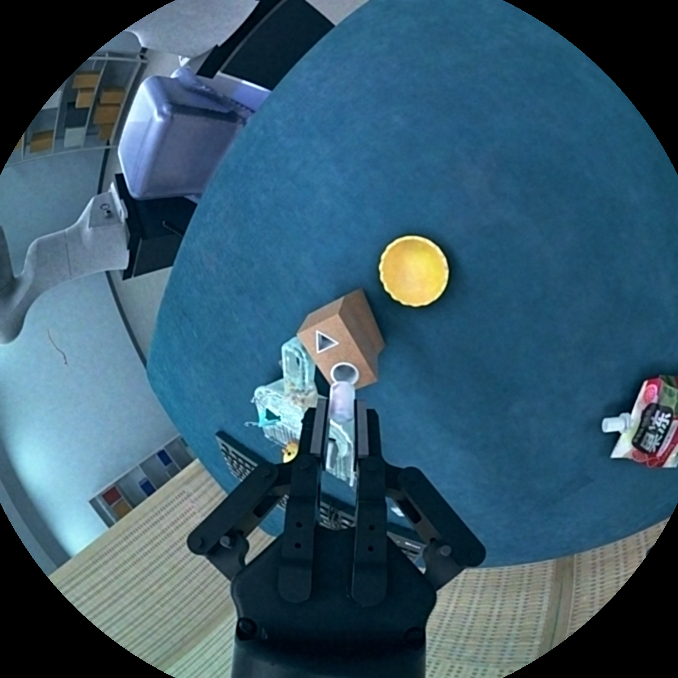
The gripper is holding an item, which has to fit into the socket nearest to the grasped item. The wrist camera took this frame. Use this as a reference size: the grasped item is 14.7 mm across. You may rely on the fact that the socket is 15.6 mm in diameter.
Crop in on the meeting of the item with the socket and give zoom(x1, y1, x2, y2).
zoom(310, 340, 410, 440)
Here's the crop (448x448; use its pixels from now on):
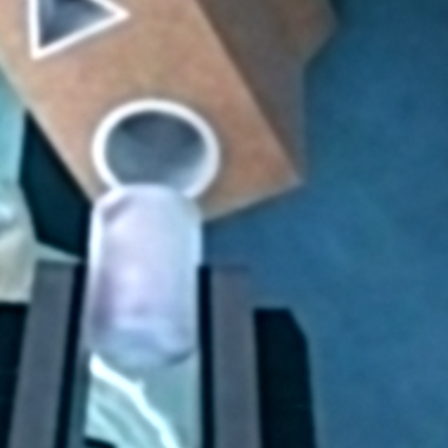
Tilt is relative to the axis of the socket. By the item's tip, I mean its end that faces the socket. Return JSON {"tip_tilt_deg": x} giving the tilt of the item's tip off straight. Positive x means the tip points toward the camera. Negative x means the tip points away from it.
{"tip_tilt_deg": 22}
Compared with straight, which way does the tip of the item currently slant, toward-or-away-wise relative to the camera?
Toward the camera
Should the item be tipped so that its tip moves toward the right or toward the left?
Its tip should move toward the right.
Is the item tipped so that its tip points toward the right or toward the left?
Its tip points toward the left.
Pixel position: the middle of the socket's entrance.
(155, 154)
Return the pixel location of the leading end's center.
(147, 208)
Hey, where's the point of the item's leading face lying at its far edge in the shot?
(140, 234)
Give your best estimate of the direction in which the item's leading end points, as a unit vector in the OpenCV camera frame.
[0.04, -0.75, 0.66]
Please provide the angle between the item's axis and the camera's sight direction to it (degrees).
59°
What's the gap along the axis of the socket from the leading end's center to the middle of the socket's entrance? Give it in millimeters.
13.5 mm
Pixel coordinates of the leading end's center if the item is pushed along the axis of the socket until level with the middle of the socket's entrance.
(156, 154)
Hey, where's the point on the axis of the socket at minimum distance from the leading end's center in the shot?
(146, 209)
